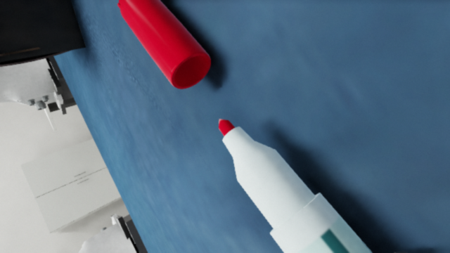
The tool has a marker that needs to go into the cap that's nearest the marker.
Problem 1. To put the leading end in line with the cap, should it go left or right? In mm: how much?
2.6 mm right
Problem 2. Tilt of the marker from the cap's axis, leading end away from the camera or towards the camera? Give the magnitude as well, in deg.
0°
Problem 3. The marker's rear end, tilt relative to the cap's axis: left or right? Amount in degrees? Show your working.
Leading end at [219, 118]
30 mm back along its center line: [283, 198]
If it were straight, that would be at [282, 199]
The difference has a component of 1.1 px right
At about 3.69 px/mm, that's 1.1 / 3.69 = 0.3 mm
Its rear end leans asin(0.3 / 30) = 1° that way, so its leading end points left
Final answer: 1° right
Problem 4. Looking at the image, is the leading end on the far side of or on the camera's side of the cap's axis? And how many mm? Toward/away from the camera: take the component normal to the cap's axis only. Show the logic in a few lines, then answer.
Leading end at [219, 118], cap at [191, 72]
Gap along the axis ≈ 22.5 mm
Pushed straight in, it lands at [181, 71]
Its miss has a component of 7.2 px towards the camera
Scale that way ≈ 1.69 px/mm
Offset = 7.2 / 1.69 = 4.3 mm
Final answer: 4.3 mm to the camera's side
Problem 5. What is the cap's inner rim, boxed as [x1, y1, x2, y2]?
[174, 55, 208, 86]
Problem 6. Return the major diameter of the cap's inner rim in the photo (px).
40
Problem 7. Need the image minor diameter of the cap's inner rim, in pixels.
23
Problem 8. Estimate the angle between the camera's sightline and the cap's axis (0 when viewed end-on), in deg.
56
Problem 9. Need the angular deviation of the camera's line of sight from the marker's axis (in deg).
67
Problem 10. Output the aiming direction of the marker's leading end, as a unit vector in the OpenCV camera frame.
[-0.59, -0.73, 0.35]
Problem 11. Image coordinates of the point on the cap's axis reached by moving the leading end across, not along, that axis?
[228, 117]
